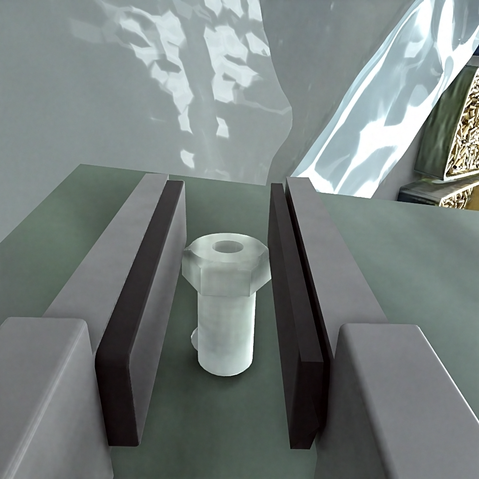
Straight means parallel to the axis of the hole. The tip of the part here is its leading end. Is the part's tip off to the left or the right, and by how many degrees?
The right, 5.1°

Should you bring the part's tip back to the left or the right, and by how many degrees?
The left, 5.1°

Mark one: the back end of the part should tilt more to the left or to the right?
right

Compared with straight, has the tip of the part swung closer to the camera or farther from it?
closer

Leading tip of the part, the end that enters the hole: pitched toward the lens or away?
Toward the lens

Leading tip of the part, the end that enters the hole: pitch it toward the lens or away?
Away

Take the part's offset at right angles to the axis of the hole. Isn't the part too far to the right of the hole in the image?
Yes

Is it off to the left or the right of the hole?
right

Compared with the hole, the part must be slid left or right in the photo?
Left

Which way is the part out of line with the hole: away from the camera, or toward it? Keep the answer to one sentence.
It is out of line toward the camera.
